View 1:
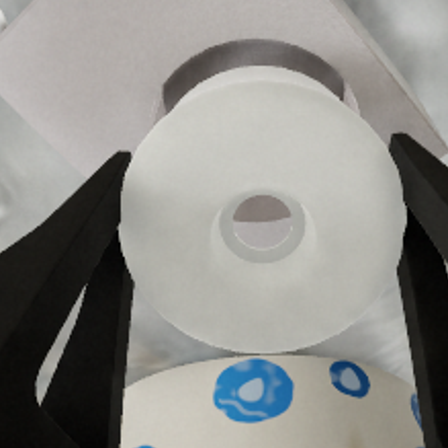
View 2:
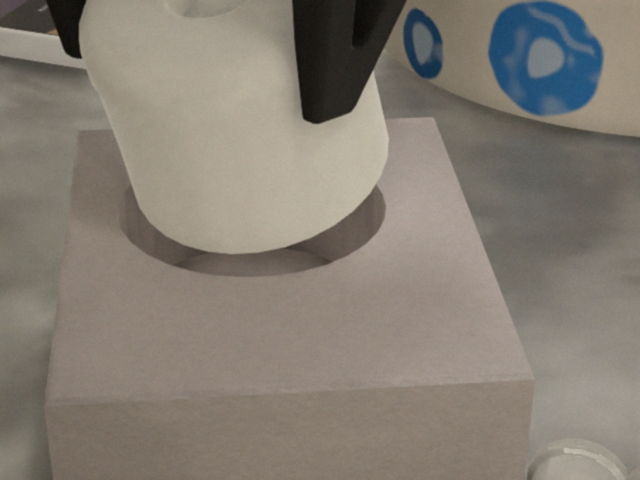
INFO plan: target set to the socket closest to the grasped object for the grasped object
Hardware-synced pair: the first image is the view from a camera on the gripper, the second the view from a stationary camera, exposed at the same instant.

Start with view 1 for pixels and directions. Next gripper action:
Swing the grasped object's back end 19° to the far side, pivoting on its leading end. Shift the grasped object 1.0 mm left and 4.8 mm to the near side. Then guide it straight in.
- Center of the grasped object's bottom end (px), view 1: (260, 173)
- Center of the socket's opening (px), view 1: (255, 139)
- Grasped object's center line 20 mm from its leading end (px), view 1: (261, 196)
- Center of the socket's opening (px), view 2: (252, 205)
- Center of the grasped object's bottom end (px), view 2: (259, 156)
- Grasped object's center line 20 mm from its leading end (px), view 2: (240, 89)
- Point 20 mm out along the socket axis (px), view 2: (250, 124)
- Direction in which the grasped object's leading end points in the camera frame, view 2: [0.17, 0.67, 0.72]
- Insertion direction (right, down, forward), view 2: [-0.01, 0.86, 0.51]
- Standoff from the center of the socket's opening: 9.7 mm
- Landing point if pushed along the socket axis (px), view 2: (260, 195)
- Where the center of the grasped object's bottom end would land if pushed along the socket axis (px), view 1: (259, 154)
